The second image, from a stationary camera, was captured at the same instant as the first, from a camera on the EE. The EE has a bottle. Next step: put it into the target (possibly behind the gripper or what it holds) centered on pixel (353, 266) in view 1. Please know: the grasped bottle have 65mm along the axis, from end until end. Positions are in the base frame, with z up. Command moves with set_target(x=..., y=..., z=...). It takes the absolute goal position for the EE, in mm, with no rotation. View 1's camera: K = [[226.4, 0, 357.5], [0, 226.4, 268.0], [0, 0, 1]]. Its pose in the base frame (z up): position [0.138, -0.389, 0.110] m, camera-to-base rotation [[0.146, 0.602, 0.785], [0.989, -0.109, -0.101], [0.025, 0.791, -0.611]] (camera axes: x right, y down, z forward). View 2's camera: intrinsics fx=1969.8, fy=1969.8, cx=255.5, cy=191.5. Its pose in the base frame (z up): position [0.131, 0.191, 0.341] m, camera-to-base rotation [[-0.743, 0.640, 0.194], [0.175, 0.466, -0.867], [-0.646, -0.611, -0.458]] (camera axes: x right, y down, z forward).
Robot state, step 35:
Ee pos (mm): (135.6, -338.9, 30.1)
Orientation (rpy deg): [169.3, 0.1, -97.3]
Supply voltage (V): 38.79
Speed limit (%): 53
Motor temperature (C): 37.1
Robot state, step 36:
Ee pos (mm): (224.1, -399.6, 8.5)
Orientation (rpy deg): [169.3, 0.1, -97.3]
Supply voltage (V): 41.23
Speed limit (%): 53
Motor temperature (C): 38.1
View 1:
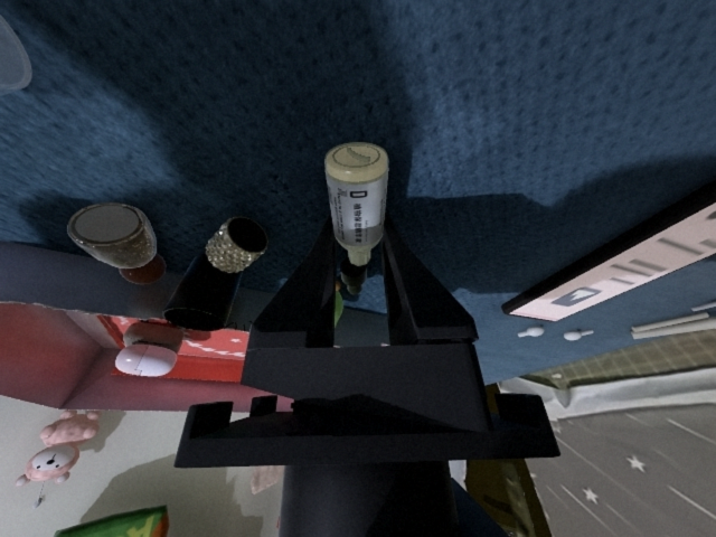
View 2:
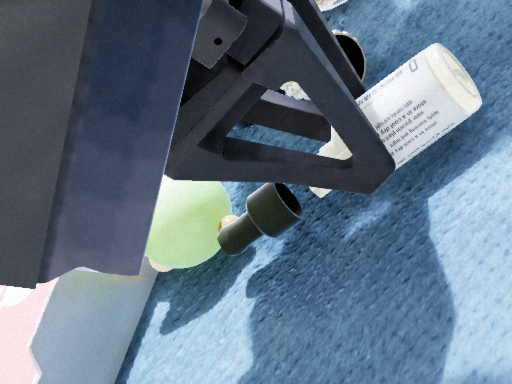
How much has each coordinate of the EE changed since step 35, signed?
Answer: (88.5, -60.7, -21.6)
